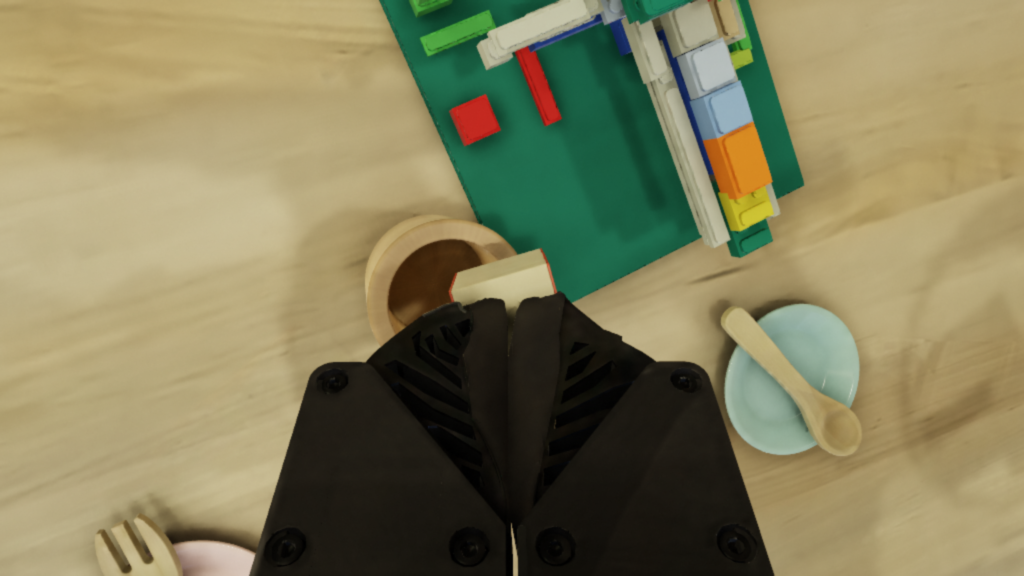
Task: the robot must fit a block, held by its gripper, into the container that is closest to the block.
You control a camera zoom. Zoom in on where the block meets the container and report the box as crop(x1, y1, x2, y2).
crop(250, 100, 670, 520)
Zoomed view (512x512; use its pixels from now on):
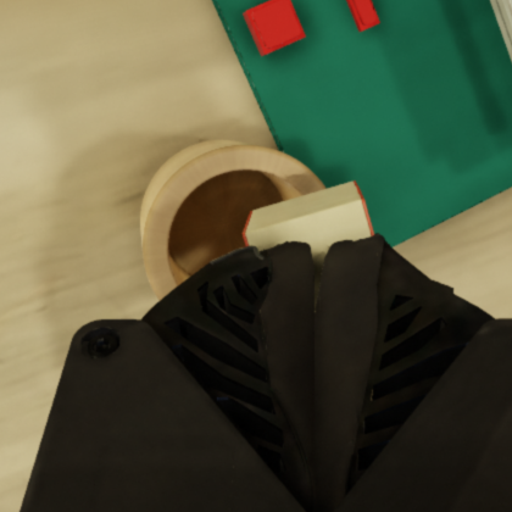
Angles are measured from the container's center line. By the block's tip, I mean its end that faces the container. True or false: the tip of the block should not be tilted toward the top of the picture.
True
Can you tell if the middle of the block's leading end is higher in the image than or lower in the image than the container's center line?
higher
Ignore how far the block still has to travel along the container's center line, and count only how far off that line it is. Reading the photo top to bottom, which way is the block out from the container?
Toward the top
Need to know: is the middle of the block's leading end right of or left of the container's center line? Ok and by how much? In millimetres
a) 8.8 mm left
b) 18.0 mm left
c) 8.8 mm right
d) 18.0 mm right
d
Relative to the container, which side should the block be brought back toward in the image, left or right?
Left
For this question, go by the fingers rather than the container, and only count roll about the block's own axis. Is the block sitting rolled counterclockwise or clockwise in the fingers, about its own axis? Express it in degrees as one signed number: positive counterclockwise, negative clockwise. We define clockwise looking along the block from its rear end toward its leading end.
+16.3
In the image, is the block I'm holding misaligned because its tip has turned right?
Yes
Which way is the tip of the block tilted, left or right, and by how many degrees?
Right, 12.8 degrees
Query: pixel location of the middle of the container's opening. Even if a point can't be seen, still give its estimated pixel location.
(246, 246)
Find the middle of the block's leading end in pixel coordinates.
(317, 244)
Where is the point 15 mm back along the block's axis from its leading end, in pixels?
(318, 258)
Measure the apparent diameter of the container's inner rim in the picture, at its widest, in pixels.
154
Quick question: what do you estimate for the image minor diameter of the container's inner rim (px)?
149
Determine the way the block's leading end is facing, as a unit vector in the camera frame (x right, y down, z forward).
[-0.02, -0.21, 0.98]
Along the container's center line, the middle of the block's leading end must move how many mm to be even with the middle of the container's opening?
Unclear from nearly end-on: probably 0 to 23 mm. A look from the side would help.
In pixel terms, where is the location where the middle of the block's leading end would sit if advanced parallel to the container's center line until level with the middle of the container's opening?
(306, 237)
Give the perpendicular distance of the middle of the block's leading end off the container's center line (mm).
18.1
